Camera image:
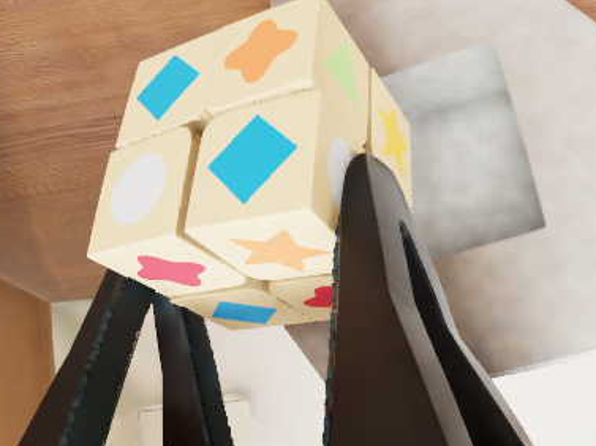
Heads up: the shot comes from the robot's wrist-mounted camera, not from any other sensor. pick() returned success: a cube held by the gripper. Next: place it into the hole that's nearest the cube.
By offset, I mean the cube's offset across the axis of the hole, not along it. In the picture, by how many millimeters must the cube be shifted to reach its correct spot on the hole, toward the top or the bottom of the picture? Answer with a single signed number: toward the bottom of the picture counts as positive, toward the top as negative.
-17.8 mm
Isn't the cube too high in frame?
No
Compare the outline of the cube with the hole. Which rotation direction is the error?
Clockwise
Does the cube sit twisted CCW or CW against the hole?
It sits twisted 5.3° CW.
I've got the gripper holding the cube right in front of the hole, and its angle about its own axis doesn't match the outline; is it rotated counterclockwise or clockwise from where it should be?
It's rotated 5.3° clockwise from where it should be.
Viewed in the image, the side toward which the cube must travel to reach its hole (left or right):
Right
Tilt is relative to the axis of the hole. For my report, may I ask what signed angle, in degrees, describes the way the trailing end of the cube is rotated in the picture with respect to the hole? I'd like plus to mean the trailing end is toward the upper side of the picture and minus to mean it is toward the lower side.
+12.7°
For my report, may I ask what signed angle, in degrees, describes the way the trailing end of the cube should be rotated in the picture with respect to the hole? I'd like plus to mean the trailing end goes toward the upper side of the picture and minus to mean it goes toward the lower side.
-12.7°
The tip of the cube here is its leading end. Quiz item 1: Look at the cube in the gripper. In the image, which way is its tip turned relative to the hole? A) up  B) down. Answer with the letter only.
B
